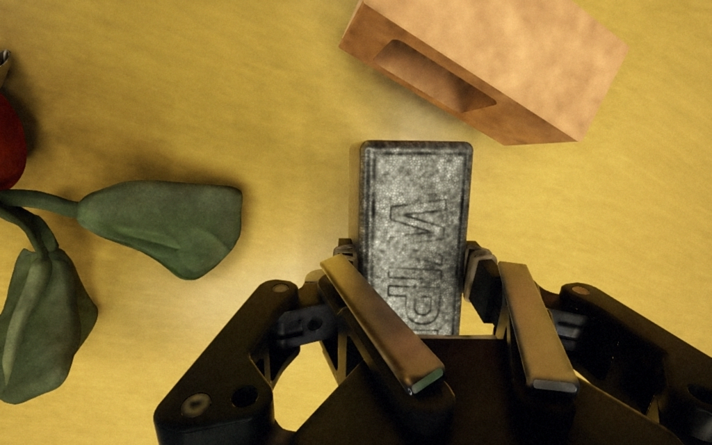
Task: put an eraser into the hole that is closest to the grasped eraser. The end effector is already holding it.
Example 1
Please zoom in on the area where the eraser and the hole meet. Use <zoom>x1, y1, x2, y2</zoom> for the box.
<zoom>210, 0, 650, 440</zoom>
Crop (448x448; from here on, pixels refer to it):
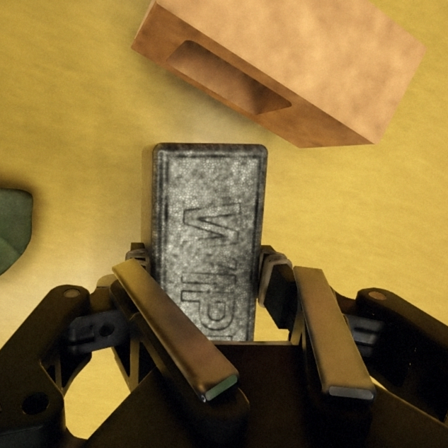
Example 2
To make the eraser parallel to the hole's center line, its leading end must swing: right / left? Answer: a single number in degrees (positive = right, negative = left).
23.8
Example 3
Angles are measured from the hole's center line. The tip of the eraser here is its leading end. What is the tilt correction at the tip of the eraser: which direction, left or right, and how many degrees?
Right, 23.8°
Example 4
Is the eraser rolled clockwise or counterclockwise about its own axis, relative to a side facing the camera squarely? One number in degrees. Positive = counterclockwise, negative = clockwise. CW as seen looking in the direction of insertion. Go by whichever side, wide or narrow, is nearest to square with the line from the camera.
-19.6
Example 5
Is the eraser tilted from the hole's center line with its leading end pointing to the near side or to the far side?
near side
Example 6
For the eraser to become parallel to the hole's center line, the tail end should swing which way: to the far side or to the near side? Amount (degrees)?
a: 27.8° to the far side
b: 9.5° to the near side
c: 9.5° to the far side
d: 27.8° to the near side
b
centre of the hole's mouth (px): (226, 82)
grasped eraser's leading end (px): (201, 143)
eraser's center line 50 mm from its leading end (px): (197, 252)
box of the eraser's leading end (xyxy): [142, 141, 268, 145]
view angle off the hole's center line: 68.9°
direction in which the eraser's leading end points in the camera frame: [0.01, -0.98, -0.20]
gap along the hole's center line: 28 mm
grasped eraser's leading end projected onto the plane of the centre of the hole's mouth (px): (229, 84)
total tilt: 25.5°
